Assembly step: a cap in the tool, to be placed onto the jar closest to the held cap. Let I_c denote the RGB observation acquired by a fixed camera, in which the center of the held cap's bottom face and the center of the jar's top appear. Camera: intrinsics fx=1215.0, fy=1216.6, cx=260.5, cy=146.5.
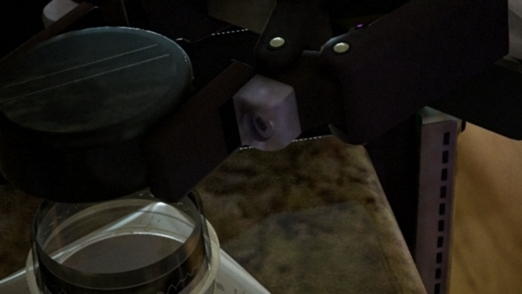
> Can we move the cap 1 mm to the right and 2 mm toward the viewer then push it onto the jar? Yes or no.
No. Tilt the cap's top 2.8° to the right and 2.6° toward the viewer, pivoting on its lower end. Then make that move, and guide it straight on.
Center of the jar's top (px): (116, 215)
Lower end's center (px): (100, 140)
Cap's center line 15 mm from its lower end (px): (89, 93)
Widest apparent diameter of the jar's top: 176 px
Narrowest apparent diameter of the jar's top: 114 px
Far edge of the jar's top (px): (107, 162)
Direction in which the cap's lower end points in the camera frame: [0.10, 0.80, 0.59]
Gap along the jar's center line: 25 mm
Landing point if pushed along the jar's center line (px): (111, 211)
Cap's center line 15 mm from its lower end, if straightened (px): (92, 94)
